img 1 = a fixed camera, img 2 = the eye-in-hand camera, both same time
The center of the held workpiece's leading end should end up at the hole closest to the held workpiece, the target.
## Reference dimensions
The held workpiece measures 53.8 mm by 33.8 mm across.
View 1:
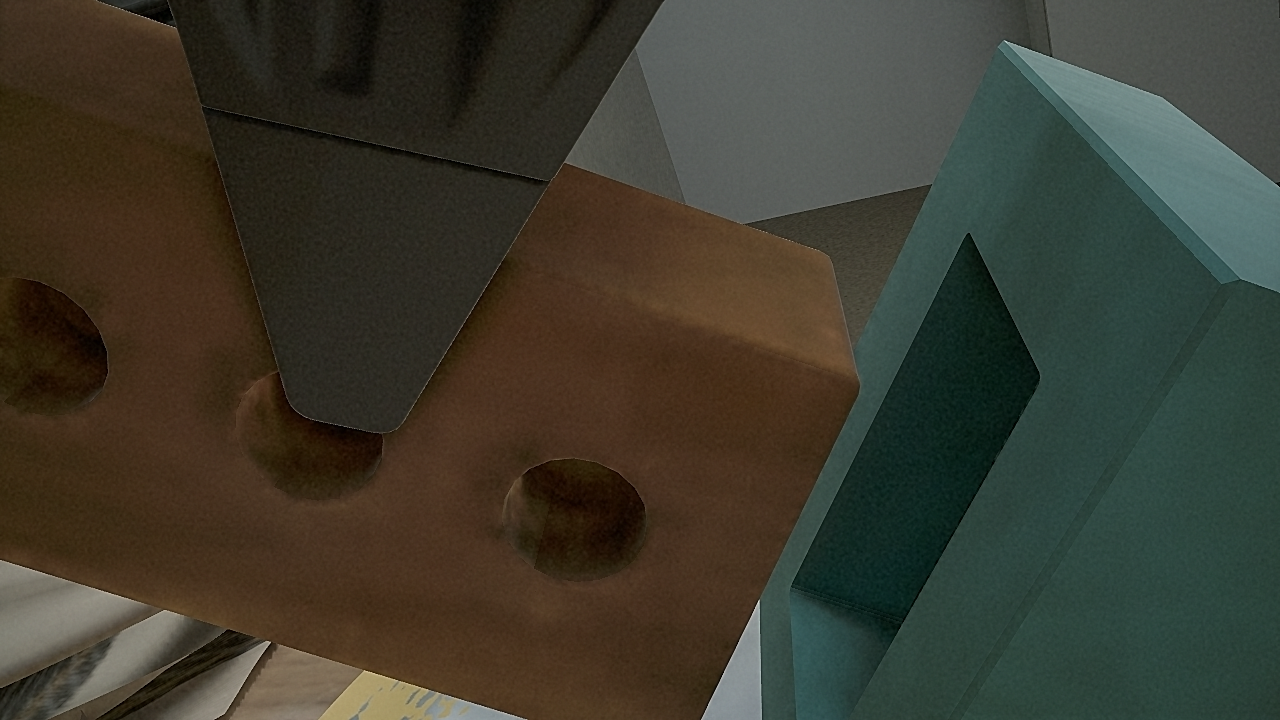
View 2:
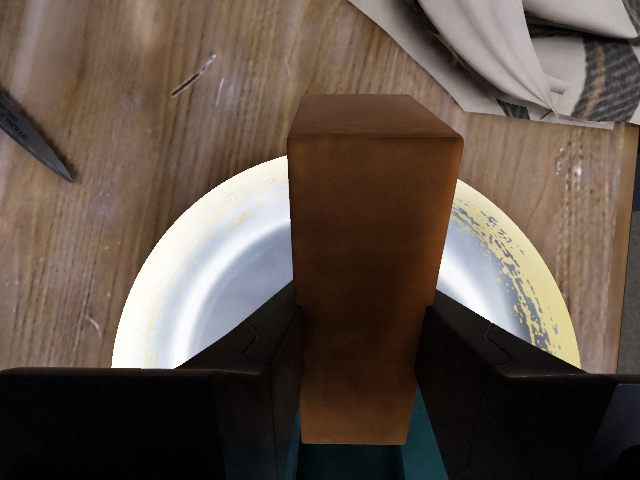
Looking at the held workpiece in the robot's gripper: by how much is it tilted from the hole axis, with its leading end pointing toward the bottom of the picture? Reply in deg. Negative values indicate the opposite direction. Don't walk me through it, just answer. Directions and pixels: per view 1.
0

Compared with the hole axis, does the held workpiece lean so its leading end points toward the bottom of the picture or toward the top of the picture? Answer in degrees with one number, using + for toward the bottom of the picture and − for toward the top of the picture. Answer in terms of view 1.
0

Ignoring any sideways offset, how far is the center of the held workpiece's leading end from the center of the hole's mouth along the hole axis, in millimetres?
13.7 mm

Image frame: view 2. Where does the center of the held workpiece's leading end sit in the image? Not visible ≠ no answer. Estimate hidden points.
[349, 377]

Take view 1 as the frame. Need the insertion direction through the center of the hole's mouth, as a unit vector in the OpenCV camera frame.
[0.95, 0.31, 0.07]

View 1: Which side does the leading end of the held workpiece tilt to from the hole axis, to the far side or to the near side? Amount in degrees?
0°

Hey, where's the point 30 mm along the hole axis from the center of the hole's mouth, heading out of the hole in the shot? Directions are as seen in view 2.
[350, 358]

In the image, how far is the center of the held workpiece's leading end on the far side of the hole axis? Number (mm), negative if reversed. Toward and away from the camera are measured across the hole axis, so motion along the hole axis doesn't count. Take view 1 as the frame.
3.1

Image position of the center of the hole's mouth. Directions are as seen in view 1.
[887, 507]

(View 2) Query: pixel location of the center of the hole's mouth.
[346, 412]

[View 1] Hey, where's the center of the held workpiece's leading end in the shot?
[760, 505]

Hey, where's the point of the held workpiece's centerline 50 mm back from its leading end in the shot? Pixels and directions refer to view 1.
[351, 372]

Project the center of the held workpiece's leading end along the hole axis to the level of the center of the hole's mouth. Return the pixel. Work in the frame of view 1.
[868, 540]

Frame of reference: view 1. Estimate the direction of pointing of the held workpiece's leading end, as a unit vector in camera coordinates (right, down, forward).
[0.95, 0.32, 0.08]

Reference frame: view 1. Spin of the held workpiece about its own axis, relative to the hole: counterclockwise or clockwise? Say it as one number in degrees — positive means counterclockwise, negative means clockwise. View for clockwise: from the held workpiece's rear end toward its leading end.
1

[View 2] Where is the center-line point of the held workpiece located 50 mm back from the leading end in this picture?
[354, 271]

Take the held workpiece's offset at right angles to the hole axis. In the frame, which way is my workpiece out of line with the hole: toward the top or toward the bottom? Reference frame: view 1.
bottom

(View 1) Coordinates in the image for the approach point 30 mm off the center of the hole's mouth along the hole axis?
[643, 428]

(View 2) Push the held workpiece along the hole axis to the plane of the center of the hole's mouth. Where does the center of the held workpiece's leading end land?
[347, 400]
